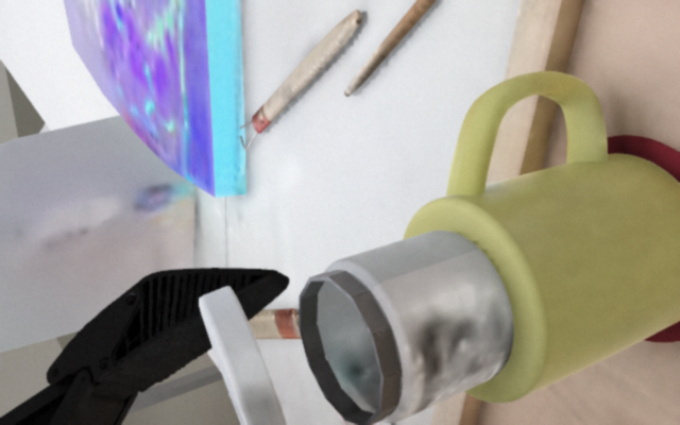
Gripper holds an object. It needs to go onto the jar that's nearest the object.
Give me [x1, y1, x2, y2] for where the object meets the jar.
[160, 165, 420, 425]
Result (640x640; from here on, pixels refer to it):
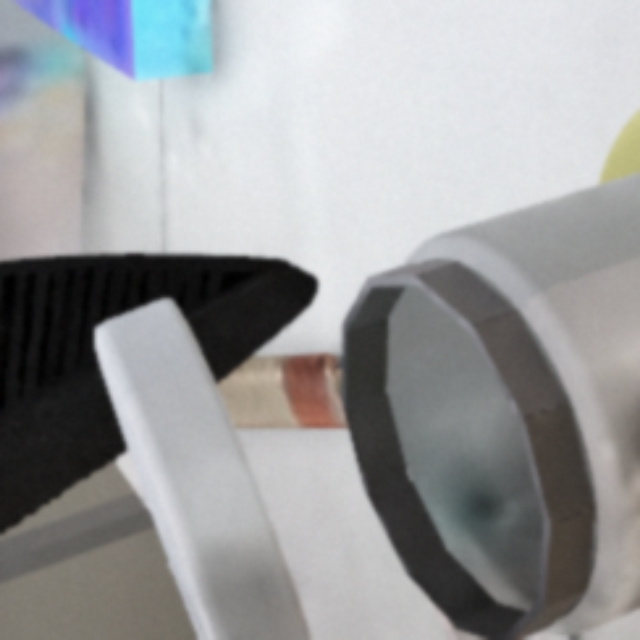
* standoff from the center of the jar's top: 26.6 mm
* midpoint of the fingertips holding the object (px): (420, 432)
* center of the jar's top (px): (436, 457)
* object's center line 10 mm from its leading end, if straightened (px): (176, 534)
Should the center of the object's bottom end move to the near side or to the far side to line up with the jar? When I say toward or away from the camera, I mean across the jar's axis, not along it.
near side
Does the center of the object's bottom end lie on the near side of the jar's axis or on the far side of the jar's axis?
far side
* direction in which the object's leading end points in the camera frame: [0.91, -0.33, 0.25]
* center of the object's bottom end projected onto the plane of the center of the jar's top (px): (416, 444)
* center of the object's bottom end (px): (245, 508)
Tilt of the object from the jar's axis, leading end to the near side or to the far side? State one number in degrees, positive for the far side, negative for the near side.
-16
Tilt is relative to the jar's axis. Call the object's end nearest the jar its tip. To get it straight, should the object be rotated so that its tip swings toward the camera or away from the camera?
Away from the camera
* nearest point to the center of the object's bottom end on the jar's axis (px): (264, 523)
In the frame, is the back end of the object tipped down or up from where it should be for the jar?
down
